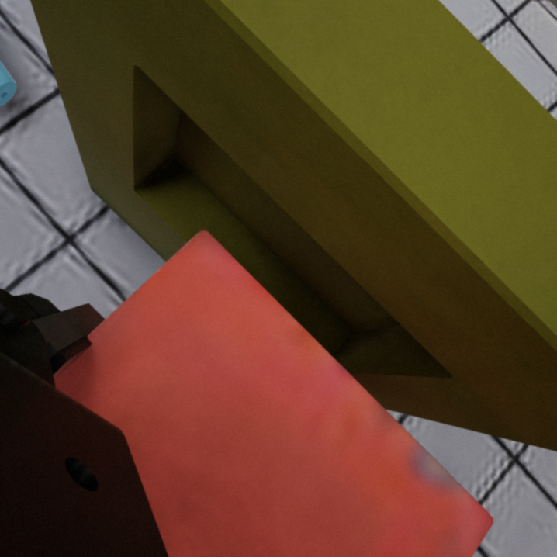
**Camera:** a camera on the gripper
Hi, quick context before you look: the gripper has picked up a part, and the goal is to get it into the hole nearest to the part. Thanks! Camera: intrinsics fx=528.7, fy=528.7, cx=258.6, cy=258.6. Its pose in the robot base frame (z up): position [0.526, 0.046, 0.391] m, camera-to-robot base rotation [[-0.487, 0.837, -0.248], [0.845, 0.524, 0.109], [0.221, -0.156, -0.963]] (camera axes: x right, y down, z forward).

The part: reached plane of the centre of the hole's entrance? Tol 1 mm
No
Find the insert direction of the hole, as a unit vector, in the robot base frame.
[-0.97, 0.23, 0.00]
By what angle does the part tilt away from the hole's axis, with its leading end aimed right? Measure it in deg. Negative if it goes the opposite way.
+1
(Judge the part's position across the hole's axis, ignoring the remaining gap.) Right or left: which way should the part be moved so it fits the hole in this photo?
left
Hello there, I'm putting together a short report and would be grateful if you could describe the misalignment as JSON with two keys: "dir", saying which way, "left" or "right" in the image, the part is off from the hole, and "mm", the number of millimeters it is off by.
{"dir": "right", "mm": 23.0}
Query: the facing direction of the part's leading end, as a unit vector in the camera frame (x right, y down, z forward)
[0.67, -0.68, 0.29]
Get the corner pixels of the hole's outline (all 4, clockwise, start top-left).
[127, 56], [465, 387], [319, 370], [134, 190]
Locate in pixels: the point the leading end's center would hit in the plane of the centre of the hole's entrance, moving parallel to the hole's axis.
[323, 336]
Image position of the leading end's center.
[294, 371]
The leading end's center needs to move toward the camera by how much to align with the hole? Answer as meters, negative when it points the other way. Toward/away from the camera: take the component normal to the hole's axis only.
+0.0076
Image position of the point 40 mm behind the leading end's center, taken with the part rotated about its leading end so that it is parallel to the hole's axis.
[167, 518]
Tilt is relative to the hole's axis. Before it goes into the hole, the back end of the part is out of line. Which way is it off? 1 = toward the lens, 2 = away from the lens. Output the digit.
1
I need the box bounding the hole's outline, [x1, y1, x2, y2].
[127, 56, 465, 387]
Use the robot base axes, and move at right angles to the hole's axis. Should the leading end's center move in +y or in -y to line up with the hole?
-y
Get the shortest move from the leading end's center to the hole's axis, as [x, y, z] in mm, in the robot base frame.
[-5.4, -23.3, 4.1]
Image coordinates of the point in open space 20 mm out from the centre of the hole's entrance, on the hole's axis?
[190, 328]
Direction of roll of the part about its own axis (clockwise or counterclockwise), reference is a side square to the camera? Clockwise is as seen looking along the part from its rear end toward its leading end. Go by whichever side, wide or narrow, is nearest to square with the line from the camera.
Clockwise
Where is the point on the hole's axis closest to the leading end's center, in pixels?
[220, 296]
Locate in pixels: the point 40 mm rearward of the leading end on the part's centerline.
[165, 517]
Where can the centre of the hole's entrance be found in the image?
[253, 261]
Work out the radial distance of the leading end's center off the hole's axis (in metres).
0.0242 m
